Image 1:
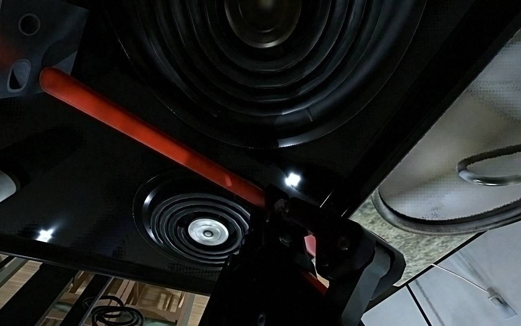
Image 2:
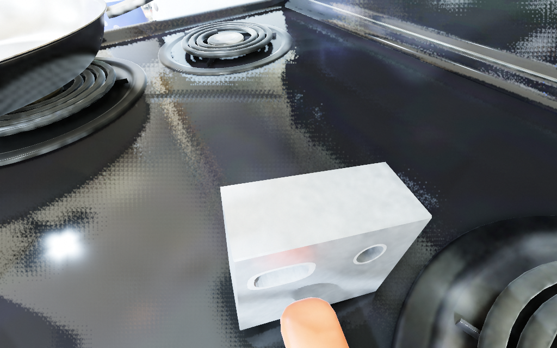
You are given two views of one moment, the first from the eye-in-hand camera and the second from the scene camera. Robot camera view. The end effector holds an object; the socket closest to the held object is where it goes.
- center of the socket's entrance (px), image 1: [19, 76]
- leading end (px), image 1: [43, 75]
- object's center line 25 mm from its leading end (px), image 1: [85, 99]
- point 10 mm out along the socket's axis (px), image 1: [38, 86]
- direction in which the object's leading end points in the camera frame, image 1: [-0.82, -0.51, -0.28]
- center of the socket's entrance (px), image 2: [282, 276]
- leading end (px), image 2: [301, 301]
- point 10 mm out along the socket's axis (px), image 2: [292, 309]
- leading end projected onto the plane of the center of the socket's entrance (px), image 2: [294, 281]
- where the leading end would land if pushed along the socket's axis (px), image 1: [30, 68]

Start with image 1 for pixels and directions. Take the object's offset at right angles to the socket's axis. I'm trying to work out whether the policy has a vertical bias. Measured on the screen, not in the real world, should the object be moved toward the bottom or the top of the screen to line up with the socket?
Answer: Bottom

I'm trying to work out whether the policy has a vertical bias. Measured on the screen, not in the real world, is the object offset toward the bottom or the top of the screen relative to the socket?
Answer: Top

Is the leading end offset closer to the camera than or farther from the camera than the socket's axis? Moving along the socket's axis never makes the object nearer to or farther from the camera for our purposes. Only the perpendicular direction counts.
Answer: farther

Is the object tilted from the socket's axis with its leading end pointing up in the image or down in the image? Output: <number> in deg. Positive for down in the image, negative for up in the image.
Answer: -1

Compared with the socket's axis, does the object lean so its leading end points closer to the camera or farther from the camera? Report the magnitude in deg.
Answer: 1° farther

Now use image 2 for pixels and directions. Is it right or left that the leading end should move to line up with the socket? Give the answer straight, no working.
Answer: left
